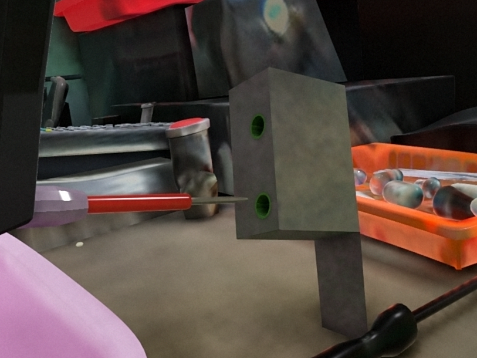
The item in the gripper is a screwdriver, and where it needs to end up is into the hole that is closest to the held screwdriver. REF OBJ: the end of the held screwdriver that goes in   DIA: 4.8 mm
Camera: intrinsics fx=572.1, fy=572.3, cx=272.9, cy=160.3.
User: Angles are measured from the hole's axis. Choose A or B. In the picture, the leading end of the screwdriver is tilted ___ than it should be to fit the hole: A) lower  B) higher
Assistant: B

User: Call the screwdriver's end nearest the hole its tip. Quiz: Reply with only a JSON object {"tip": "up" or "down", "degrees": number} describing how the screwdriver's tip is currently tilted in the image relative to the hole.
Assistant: {"tip": "up", "degrees": 5}

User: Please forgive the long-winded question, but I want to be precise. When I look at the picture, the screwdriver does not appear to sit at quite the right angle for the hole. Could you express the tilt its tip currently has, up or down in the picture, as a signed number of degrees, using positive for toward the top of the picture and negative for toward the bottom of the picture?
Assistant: +5°

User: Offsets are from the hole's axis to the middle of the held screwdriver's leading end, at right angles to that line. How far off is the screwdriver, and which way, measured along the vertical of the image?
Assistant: 2 mm toward the top

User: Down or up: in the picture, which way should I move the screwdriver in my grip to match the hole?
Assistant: down

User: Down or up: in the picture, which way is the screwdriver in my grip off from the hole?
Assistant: up
